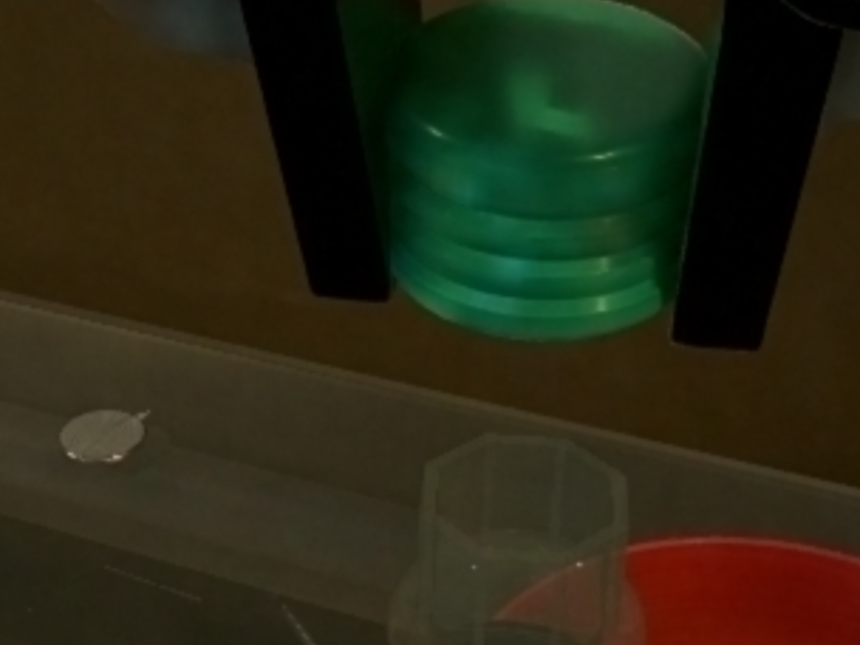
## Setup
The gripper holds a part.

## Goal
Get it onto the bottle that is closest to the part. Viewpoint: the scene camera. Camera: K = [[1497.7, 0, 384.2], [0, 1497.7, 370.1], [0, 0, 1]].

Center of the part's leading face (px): (539, 246)
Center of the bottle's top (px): (524, 494)
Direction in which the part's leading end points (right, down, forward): [0.02, 0.75, 0.66]
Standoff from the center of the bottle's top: 27.4 mm
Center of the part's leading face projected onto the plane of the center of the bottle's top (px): (521, 509)
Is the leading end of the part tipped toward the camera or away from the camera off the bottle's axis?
Away
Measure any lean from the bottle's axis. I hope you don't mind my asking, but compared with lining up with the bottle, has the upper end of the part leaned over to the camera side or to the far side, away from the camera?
Camera side
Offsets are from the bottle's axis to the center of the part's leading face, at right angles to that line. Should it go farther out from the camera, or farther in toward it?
Farther out from the camera, 2.3 mm.
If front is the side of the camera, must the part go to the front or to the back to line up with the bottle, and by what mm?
To the back, 2.3 mm.
